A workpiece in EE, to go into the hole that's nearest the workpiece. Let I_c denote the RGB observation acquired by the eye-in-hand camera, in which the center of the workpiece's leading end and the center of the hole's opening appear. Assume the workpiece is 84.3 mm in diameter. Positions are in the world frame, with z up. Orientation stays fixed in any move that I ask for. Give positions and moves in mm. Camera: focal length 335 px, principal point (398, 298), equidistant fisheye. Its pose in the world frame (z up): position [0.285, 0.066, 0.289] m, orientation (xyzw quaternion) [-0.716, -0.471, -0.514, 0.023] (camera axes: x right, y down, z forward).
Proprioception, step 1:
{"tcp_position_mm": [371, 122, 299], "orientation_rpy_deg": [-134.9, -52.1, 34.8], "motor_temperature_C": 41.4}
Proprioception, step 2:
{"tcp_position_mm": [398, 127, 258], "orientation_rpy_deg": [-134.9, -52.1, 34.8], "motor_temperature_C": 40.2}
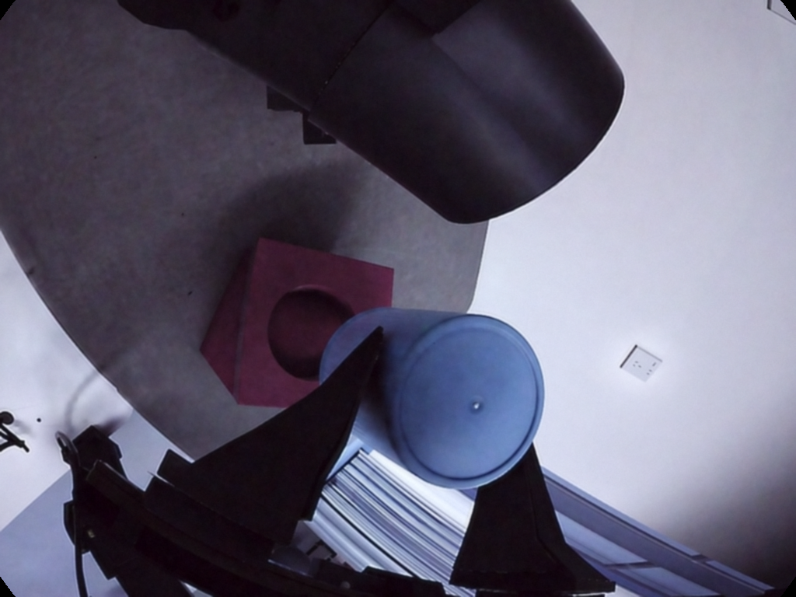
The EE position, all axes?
[398, 127, 258]
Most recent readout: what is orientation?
[-134.9, -52.1, 34.8]
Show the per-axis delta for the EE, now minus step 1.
[27, 5, -41]
